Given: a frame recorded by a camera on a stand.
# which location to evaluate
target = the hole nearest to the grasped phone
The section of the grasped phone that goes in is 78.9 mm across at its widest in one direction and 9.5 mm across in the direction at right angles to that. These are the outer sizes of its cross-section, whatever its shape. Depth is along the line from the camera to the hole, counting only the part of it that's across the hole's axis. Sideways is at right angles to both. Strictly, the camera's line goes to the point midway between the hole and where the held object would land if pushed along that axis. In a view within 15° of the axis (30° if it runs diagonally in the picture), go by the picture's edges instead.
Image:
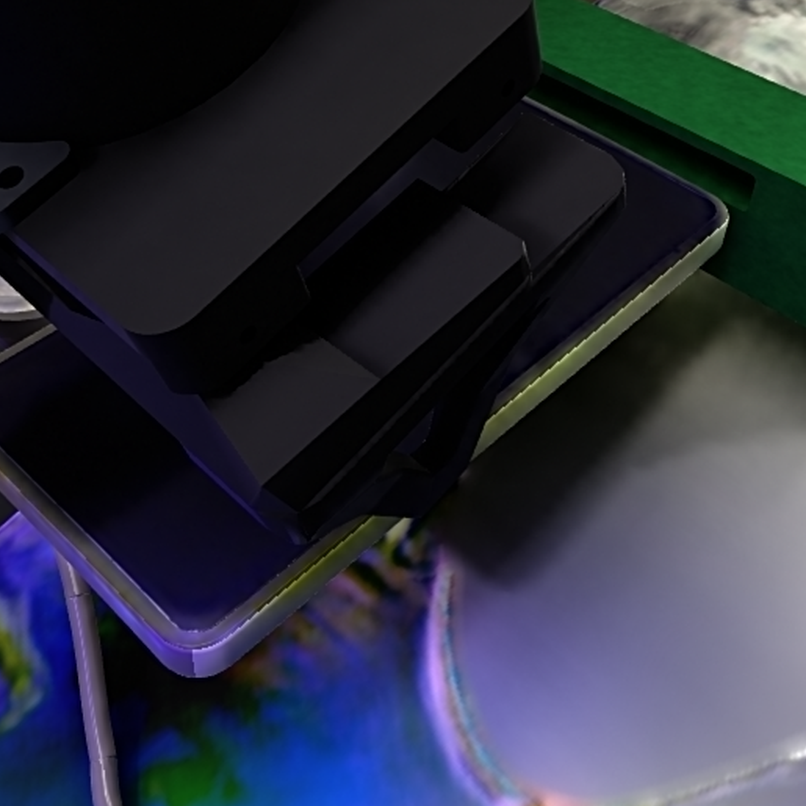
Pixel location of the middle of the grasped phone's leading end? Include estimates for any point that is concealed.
(602, 149)
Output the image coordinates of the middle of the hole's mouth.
(609, 124)
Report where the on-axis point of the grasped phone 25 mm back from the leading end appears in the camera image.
(538, 193)
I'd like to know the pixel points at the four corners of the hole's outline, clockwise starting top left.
(489, 47), (756, 176), (746, 212), (485, 80)
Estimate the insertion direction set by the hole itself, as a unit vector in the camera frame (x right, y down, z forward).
[0.72, -0.40, 0.57]
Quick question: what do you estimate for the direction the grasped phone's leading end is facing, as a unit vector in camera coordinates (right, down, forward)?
[0.71, -0.44, 0.54]
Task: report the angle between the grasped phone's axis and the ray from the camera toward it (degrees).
46°
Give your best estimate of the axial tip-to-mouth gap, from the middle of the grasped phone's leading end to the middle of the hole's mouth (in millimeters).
2 mm
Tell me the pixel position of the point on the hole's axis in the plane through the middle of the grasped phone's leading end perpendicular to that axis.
(604, 127)
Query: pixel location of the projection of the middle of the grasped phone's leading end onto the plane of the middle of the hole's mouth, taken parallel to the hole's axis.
(606, 146)
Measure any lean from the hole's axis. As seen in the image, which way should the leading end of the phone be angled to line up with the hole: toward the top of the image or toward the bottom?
bottom
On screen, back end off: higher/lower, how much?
Lower, 2°
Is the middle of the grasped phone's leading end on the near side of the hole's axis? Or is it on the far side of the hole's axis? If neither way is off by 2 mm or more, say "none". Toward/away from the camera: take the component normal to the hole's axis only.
Far side
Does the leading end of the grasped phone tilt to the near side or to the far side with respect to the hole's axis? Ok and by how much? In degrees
Near side, 2°
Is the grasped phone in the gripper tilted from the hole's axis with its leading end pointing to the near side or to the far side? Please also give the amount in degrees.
Near side, 2°
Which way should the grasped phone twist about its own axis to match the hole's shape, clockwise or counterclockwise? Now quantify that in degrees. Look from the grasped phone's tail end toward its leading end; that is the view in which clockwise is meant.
Counterclockwise, 1°
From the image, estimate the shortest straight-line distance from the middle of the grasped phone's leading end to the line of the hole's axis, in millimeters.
6 mm
